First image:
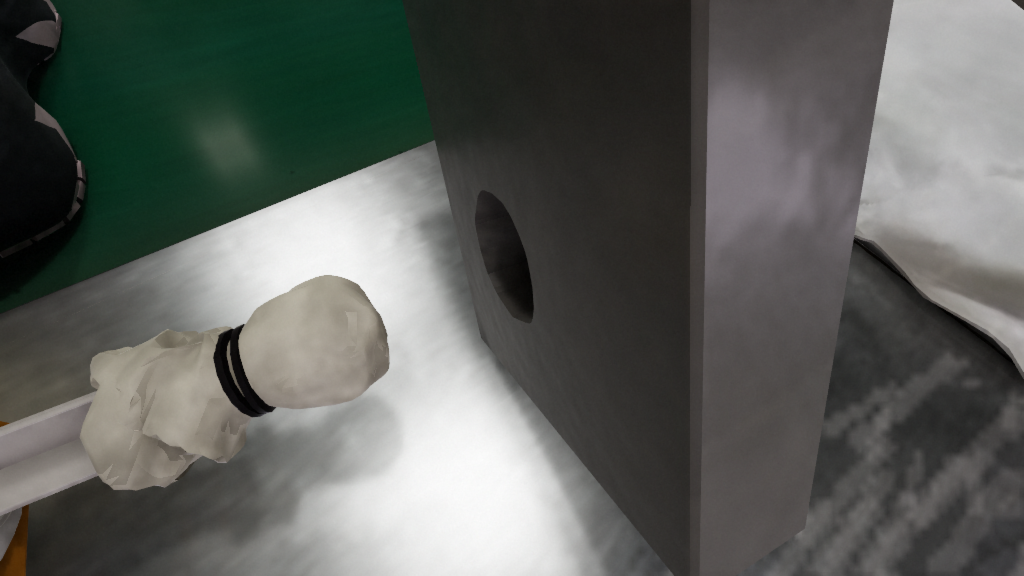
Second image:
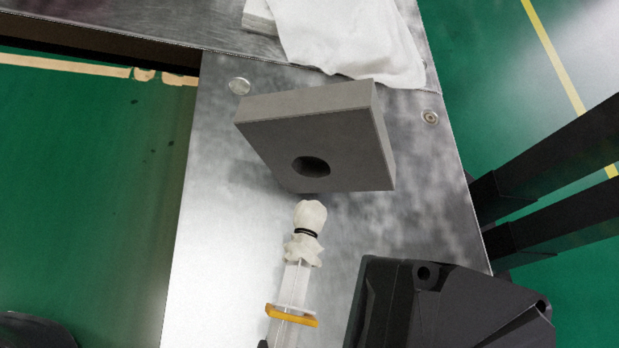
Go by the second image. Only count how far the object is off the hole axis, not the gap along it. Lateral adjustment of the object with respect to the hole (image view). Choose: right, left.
Left
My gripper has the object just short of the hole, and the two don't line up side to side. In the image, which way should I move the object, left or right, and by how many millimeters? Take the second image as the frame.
Left, 5.2 mm
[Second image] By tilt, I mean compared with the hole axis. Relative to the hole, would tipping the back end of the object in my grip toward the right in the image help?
Yes
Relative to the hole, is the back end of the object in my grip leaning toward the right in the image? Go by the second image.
No
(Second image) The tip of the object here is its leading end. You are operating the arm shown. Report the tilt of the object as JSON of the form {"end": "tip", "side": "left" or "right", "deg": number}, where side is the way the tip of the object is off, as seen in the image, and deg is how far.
{"end": "tip", "side": "right", "deg": 2.4}
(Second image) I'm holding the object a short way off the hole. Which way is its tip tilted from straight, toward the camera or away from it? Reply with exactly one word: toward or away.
toward
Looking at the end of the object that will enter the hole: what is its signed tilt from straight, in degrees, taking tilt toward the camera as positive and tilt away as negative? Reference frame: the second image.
7.0°
